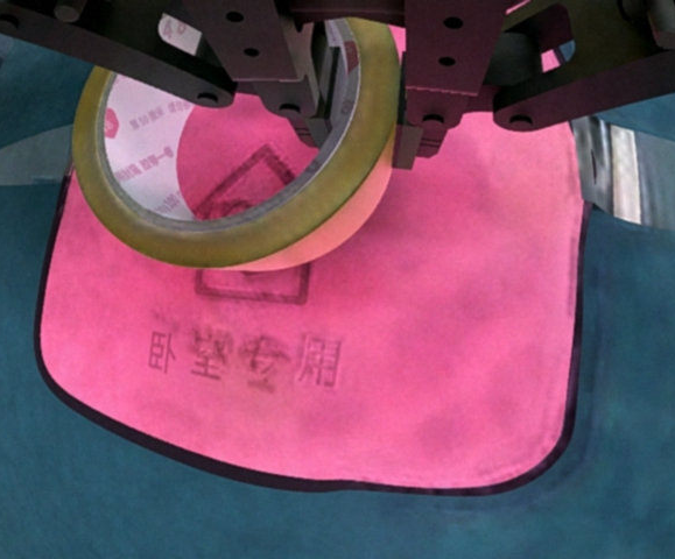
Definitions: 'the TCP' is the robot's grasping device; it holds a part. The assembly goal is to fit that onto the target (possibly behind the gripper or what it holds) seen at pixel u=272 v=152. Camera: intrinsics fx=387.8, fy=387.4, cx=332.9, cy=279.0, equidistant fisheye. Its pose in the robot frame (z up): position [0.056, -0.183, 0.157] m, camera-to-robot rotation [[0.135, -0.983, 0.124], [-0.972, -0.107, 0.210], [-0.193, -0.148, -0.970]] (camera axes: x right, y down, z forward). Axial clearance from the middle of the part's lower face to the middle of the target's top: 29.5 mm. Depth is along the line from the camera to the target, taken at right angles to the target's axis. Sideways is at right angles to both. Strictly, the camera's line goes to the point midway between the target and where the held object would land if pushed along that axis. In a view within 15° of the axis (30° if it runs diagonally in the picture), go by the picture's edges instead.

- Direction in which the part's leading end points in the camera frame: [0.12, 0.01, 0.99]

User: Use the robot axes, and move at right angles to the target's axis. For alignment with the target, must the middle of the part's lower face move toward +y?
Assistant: Yes

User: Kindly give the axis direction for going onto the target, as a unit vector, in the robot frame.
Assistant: [0.00, 0.00, -1.00]

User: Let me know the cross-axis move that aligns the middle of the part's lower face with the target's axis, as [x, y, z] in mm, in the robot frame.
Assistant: [11.5, 7.5, 0.0]

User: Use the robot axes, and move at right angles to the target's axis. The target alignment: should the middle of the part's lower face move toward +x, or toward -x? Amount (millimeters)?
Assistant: 11.5 mm +x
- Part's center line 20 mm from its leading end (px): [242, 126]

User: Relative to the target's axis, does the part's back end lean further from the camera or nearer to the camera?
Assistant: Nearer

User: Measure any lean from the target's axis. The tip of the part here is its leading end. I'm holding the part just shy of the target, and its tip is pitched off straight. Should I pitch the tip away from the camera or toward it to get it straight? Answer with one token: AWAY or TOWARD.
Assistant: TOWARD
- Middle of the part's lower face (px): [259, 145]
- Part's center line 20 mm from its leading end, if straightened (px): [239, 120]
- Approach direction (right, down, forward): [0.19, 0.15, 0.97]
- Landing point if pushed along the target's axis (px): [283, 175]

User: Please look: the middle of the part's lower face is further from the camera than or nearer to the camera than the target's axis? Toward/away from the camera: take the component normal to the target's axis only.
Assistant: Nearer

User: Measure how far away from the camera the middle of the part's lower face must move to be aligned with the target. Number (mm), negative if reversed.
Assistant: 13.5
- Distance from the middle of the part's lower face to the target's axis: 13.7 mm
